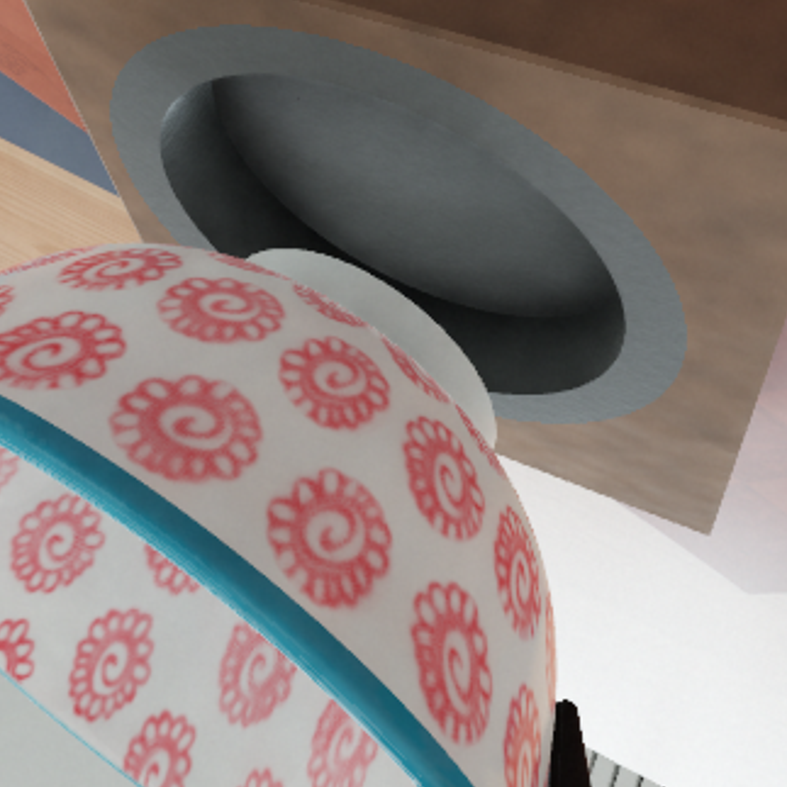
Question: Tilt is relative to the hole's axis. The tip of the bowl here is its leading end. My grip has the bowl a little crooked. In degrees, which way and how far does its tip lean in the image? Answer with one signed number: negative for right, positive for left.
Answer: -9°
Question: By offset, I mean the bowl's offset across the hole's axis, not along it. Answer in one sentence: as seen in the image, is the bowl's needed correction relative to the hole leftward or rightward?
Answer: Its needed correction is leftward.
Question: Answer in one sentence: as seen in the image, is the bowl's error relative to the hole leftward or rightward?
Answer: Its error is rightward.
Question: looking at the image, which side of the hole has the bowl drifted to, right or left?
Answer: right
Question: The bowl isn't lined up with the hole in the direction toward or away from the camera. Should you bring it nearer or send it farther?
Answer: Nearer
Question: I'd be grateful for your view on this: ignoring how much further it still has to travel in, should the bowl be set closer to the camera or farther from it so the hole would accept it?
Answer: closer
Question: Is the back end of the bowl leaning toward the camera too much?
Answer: Yes
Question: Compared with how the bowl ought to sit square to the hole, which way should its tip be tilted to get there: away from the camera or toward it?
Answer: Toward it
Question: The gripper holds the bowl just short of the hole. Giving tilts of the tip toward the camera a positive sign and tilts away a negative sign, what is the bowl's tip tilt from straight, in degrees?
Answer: -6°
